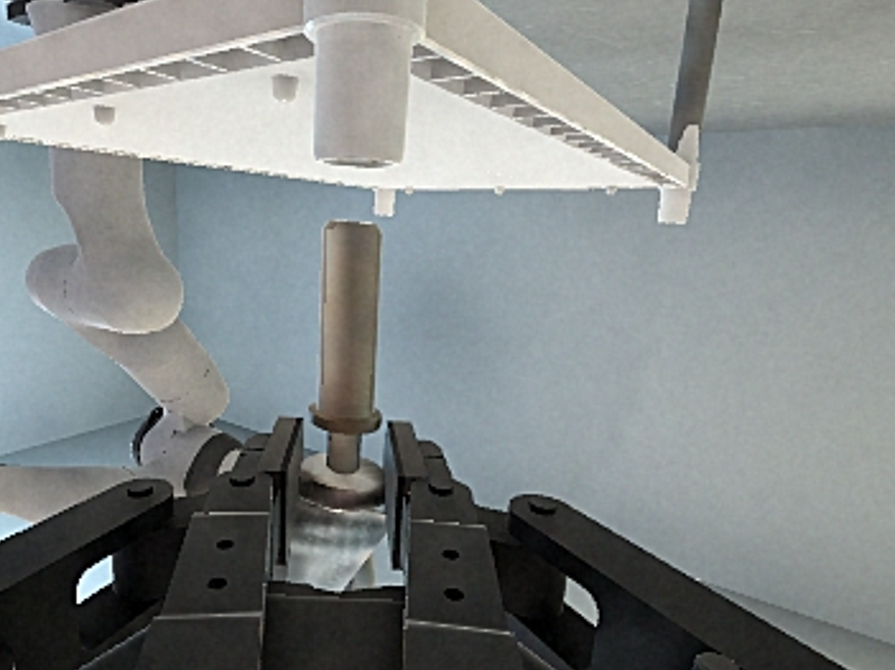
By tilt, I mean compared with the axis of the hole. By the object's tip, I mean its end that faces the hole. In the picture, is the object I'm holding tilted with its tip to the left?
No

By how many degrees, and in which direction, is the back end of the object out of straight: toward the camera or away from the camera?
6°, away from the camera
